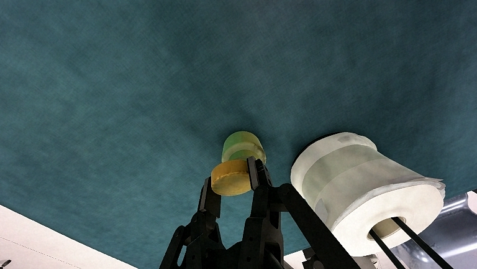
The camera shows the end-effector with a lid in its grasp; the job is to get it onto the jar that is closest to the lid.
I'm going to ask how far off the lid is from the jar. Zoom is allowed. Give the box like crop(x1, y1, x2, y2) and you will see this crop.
crop(200, 110, 300, 210)
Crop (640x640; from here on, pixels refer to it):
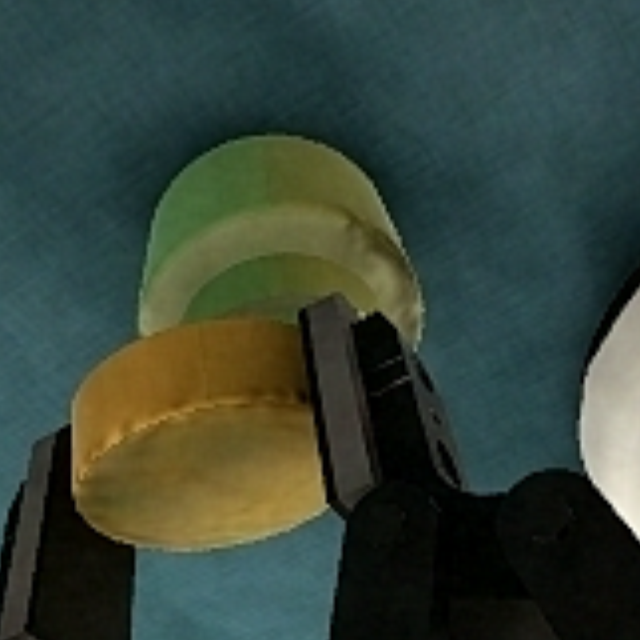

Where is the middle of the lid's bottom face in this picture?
[211, 402]

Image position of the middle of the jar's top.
[289, 388]

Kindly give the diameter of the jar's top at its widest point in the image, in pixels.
226 px

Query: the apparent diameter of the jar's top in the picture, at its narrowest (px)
177 px

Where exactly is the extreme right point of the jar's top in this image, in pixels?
[402, 378]

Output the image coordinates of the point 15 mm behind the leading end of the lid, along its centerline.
[224, 485]

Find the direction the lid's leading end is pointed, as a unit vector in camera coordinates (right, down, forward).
[-0.16, -0.68, 0.71]

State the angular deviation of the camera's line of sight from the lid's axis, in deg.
59°

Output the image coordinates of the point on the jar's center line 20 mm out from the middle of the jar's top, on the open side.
[300, 469]

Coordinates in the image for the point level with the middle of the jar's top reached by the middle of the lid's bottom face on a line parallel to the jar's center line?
[210, 358]

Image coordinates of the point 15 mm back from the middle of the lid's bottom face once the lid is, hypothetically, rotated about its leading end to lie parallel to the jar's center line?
[213, 468]

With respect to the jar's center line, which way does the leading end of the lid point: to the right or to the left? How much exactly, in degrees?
Left, 6°

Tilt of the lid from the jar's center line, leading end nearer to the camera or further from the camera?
Nearer

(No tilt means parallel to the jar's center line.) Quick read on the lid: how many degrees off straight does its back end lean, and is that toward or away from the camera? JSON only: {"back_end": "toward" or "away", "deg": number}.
{"back_end": "away", "deg": 18}

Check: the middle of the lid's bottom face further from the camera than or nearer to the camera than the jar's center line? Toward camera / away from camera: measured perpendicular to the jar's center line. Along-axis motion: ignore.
Nearer
